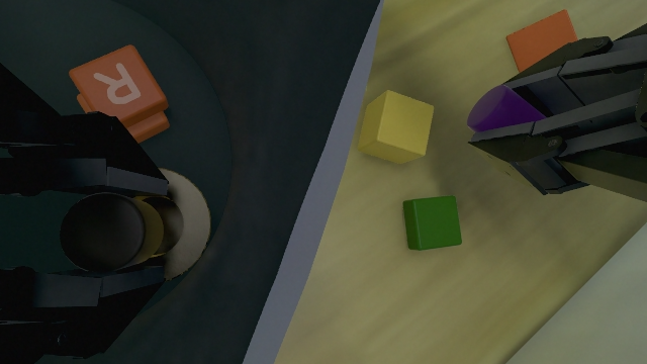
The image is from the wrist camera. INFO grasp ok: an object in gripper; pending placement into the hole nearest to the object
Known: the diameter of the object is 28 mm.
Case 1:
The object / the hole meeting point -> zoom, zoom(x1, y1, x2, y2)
zoom(20, 120, 230, 330)
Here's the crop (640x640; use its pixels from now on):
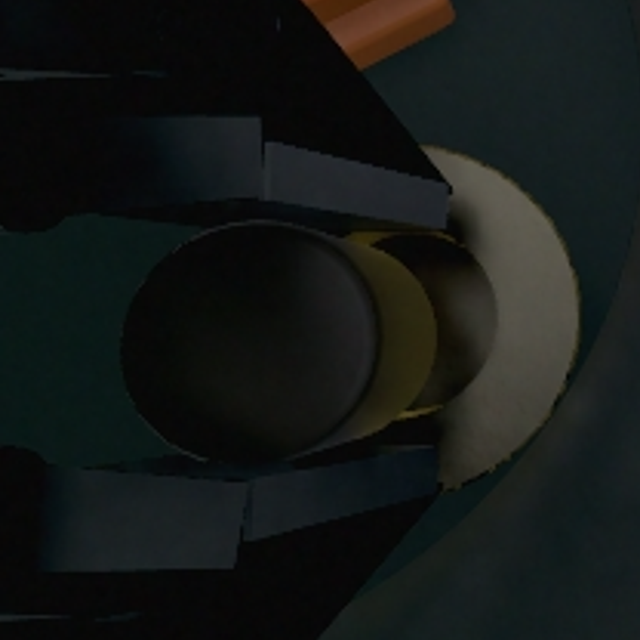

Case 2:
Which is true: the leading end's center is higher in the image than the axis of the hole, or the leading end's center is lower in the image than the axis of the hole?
Lower

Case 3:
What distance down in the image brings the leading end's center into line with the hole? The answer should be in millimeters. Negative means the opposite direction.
-3.0

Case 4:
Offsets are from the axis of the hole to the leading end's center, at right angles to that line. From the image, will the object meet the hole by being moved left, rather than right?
No

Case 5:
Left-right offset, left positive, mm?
6.8 mm

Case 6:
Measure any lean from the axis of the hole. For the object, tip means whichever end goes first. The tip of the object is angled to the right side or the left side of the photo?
It is angled to the right side.

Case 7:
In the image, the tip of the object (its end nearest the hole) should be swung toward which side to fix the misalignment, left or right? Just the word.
left
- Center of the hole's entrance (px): x=395, y=320
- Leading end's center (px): x=333, y=341
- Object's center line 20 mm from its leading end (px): x=288, y=342
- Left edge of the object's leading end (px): x=226, y=341
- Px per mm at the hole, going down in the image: 6.8
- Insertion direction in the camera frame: [-0.28, 0.11, 0.95]

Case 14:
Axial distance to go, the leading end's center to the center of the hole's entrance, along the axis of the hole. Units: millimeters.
Hard to tell from nearly end-on: roughly 0 to 12 mm. A side view would settle it.
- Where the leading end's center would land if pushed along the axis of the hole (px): x=344, y=341
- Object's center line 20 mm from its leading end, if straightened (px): x=303, y=342
